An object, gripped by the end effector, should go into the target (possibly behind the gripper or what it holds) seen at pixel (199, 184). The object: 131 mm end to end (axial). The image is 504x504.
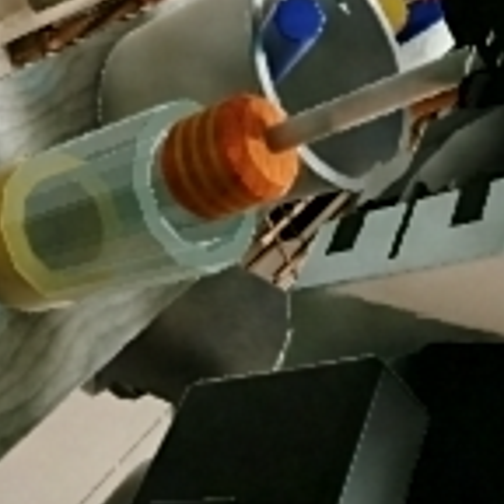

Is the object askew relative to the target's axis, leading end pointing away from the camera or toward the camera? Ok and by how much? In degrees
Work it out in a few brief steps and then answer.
Leading end at (189, 173)
50 mm back along its center line: (358, 106)
If it were straight, that would be at (349, 122)
The difference has a component of 14.3 px away from the camera
At about 2.5 px/mm, that's 14.3 / 2.5 = 5.7 mm
Its tail end leans asin(5.7 / 50) = 7° that way, so its leading end points toward the camera
Final answer: Toward, 7 deg
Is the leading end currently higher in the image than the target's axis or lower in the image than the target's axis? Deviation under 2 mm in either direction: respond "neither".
Higher
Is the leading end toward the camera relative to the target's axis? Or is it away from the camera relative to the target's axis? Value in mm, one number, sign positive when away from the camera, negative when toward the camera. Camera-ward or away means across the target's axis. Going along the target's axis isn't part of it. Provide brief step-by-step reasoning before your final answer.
Leading end at (189, 173), target at (199, 184)
Gap along the axis ≈ 11.9 mm
Pushed straight in, it lands at (158, 183)
Its miss has a component of 38.4 px toward the camera
Scale that way ≈ 2.66 px/mm
Offset = 38.4 / 2.66 = 14.4 mm
Final answer: -14.4
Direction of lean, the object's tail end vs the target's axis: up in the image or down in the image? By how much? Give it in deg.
Up, 3 deg
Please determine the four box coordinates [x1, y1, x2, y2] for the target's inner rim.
[151, 121, 242, 249]
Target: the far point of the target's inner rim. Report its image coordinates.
(239, 171)
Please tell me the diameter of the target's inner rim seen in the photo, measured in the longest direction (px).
130 px
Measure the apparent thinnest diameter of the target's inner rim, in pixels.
87 px
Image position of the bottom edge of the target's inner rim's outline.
(219, 247)
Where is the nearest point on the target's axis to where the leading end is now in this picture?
(230, 175)
